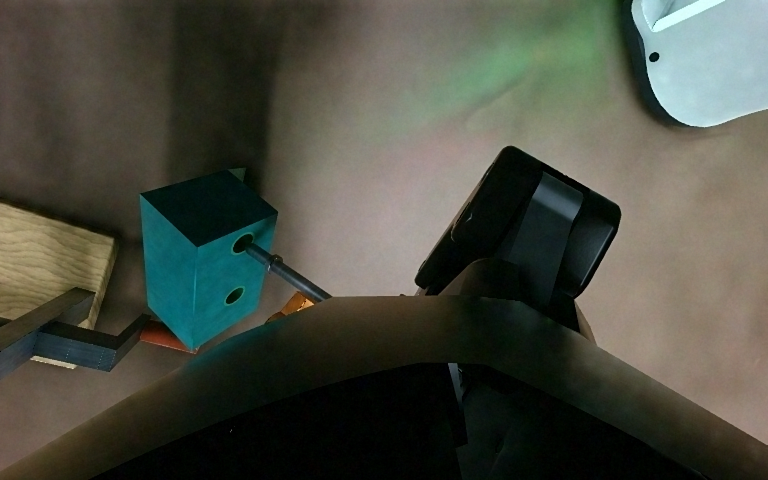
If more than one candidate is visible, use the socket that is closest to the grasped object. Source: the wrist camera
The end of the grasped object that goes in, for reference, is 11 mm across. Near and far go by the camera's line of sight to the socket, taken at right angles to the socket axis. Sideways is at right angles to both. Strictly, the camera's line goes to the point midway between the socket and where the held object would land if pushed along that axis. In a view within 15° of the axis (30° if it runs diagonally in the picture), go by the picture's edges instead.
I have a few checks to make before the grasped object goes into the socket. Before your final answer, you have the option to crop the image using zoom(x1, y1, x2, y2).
zoom(200, 200, 300, 300)
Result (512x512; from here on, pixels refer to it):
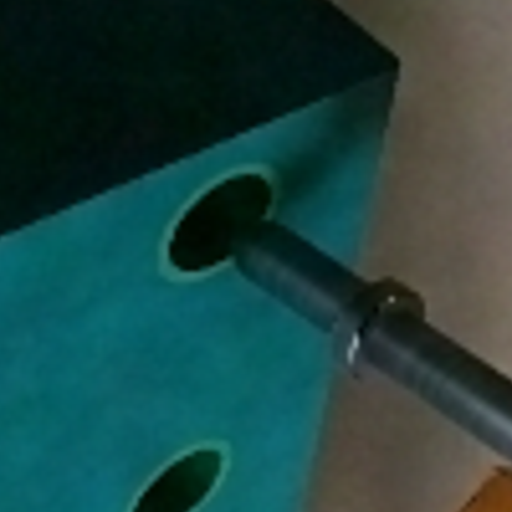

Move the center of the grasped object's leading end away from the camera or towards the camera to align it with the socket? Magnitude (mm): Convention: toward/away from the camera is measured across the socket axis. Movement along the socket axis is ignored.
towards, 3.5 mm

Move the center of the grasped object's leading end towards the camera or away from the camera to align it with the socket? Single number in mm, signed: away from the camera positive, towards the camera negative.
-3.5

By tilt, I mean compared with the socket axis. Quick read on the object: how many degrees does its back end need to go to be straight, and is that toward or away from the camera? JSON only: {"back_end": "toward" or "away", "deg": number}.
{"back_end": "away", "deg": 6}

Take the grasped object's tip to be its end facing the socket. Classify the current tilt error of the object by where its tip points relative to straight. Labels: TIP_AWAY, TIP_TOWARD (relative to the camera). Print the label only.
TIP_AWAY

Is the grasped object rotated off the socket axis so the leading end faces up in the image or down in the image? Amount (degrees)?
down, 6 degrees

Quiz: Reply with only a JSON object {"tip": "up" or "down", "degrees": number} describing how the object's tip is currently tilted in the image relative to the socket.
{"tip": "down", "degrees": 6}
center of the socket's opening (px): [220, 223]
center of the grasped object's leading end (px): [245, 238]
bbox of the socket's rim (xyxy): [169, 174, 270, 271]
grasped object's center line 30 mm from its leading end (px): [444, 375]
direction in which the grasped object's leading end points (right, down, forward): [-0.82, -0.48, 0.33]
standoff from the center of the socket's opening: 1.4 mm
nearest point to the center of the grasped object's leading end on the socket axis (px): [229, 231]
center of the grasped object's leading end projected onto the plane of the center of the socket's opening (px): [237, 230]
